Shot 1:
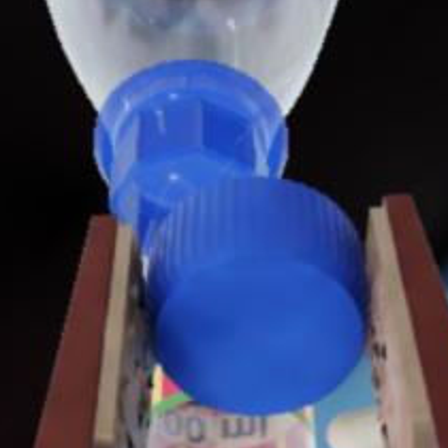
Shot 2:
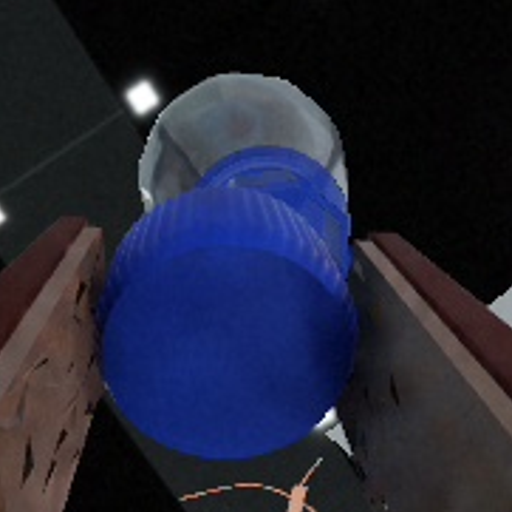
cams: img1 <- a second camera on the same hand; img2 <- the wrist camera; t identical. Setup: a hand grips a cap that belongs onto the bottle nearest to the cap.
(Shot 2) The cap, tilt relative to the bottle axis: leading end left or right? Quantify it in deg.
right, 2 degrees

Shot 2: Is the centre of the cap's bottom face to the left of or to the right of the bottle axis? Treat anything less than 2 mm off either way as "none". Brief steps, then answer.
Leading end at (219, 293), bottle at (276, 254)
Gap along the axis ≈ 15.5 mm
Pushed straight on, it lands at (216, 260)
Its miss has a component of 59.0 px left
Scale that way ≈ 6.18 px/mm
Offset = 59.0 / 6.18 = 9.5 mm
Answer: left

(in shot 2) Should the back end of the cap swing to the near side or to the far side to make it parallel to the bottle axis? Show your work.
Leading end at (219, 293)
10 mm back along its center line: (222, 331)
If it were straight, that would be at (222, 322)
The difference has a component of 8.9 px to the far side
At about 7.89 px/mm, that's 8.9 / 7.89 = 1.1 mm
Its back end leans asin(1.1 / 10) = 6° that way, so its leading end points to the near side
Answer: near side

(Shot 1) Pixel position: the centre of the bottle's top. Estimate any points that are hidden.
(190, 211)

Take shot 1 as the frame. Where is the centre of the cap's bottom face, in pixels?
(256, 268)

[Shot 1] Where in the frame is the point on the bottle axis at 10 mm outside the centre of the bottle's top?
(190, 254)

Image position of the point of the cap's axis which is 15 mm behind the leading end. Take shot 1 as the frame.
(258, 335)

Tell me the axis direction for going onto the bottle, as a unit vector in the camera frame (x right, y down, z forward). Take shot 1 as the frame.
[-0.02, -0.70, 0.71]

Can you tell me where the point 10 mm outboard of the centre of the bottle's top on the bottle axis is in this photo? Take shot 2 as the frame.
(285, 273)

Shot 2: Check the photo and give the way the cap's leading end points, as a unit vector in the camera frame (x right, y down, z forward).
[0.05, -0.36, 0.93]

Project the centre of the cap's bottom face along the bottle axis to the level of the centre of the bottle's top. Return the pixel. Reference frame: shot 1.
(252, 198)

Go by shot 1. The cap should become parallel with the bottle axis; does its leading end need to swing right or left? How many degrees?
left, 1 degree
